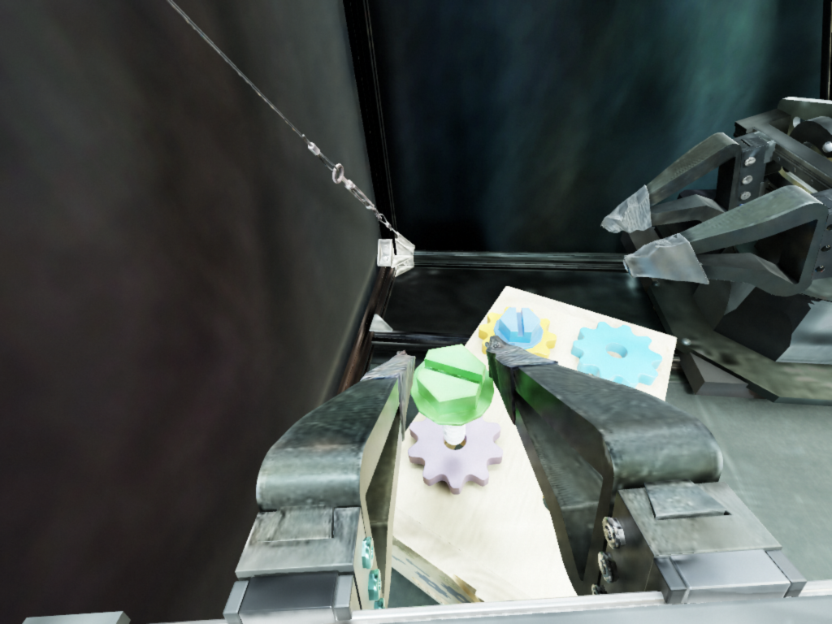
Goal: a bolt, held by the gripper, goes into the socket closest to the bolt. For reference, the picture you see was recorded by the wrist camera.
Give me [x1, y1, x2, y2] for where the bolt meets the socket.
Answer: [370, 360, 510, 500]
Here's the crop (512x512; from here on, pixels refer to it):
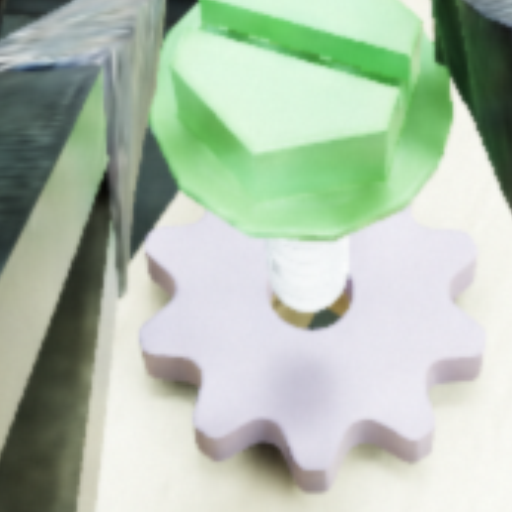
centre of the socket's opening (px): x=309, y=287
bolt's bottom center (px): x=308, y=274
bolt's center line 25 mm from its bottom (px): x=304, y=193
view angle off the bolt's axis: 22 degrees
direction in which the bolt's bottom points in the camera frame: [0.10, 0.65, 0.75]
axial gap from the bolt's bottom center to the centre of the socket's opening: 20.9 mm
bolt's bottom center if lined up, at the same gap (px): x=308, y=216
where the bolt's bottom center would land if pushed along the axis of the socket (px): x=309, y=344

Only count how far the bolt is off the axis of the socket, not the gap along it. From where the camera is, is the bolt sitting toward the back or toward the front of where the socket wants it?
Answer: front

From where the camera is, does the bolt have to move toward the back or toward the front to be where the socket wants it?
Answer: back

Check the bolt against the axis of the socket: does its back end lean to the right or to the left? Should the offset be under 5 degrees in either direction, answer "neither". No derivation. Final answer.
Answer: neither

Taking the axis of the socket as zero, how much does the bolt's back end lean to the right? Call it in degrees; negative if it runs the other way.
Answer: -1

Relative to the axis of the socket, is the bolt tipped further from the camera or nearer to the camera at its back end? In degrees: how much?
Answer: 6 degrees nearer
